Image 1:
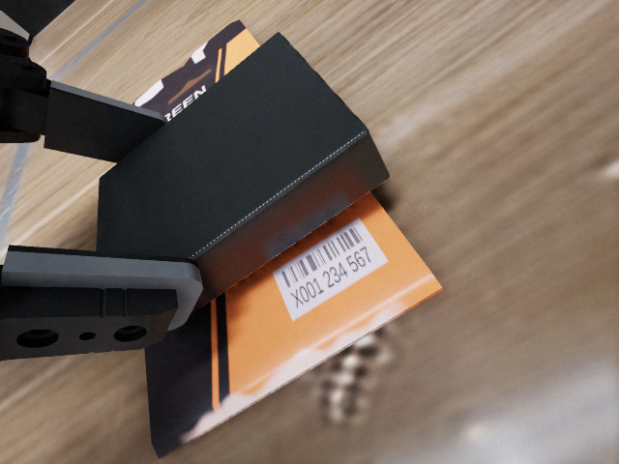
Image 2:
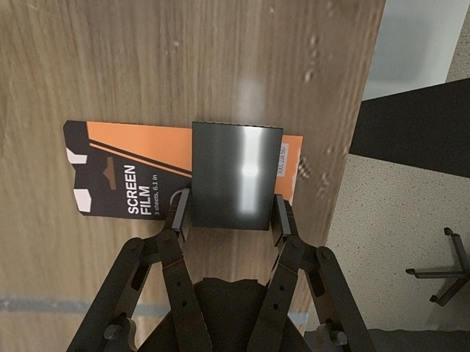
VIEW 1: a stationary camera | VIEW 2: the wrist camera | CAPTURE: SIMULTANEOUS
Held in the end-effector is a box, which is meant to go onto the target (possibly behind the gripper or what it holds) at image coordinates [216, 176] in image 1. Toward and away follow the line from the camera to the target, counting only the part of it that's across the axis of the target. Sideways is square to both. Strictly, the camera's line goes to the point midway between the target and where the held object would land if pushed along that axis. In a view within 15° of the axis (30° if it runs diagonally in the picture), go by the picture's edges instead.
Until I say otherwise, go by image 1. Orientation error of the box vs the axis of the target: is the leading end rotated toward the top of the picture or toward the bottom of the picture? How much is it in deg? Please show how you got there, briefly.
Leading end at (235, 193)
10 mm back along its center line: (216, 176)
If it were straight, that would be at (217, 176)
The difference has a component of 0.6 px toward the bottom of the picture
At about 3.08 px/mm, that's 0.6 / 3.08 = 0.2 mm
Its tail end leans asin(0.2 / 10) = 1° that way, so its leading end points toward the top of the picture
=> Up, 1 degree

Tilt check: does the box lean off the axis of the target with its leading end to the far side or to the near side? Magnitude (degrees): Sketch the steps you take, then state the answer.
Leading end at (235, 193)
10 mm back along its center line: (216, 176)
If it were straight, that would be at (217, 176)
The difference has a component of 0.3 px to the far side
At about 1.79 px/mm, that's 0.3 / 1.79 = 0.2 mm
Its tail end leans asin(0.2 / 10) = 1° that way, so its leading end points to the near side
=> Near side, 1 degree

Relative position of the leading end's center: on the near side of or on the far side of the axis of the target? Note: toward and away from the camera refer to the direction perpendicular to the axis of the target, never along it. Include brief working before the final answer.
Image 1: leading end at (235, 193), target at (216, 176)
Image 2: leading end at (233, 175), target at (207, 180)
Let g be the gap along the axis, d the offset away from image 1's camera, and s the offset downward in image 1
s ≈ -0.2 mm
In image 1 it looks -8.5 mm out along the axis: 0.83 g + 0.56 d = -8.5
In image 2 it looks 19.6 mm across the axis (right is positive): -0.77 d + 0.63 s = 19.6
Solving: g = 7.0 mm, d = -25.6 mm
=> Near side
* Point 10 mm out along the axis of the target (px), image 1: (199, 161)
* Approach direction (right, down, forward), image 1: [0.44, 0.45, 0.78]
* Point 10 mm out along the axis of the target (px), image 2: (206, 183)
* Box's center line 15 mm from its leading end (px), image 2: (234, 180)
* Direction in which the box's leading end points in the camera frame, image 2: [-0.02, -0.28, 0.96]
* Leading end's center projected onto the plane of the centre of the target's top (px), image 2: (233, 173)
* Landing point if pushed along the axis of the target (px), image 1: (247, 203)
